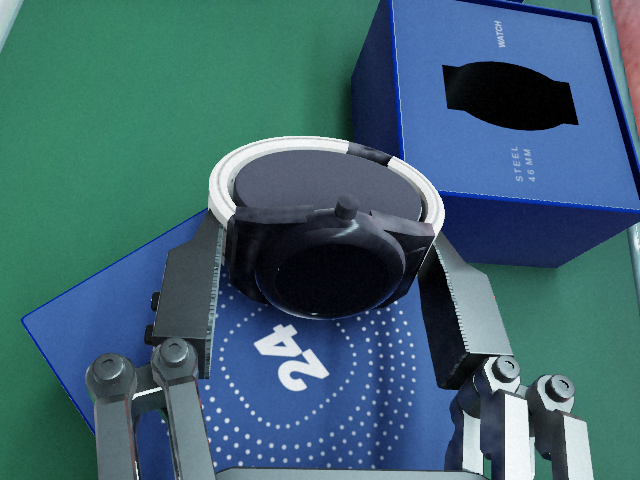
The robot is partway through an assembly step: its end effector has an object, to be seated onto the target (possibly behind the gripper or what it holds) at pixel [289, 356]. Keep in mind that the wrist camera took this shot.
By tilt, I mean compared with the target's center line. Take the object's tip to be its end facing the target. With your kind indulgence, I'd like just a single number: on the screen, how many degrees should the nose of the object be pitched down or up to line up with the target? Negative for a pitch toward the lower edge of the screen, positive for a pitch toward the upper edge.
+20°
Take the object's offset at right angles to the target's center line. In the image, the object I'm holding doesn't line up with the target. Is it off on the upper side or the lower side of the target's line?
upper
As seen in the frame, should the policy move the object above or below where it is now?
Below
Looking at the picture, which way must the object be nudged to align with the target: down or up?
Down
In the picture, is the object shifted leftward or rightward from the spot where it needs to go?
It's shifted rightward.
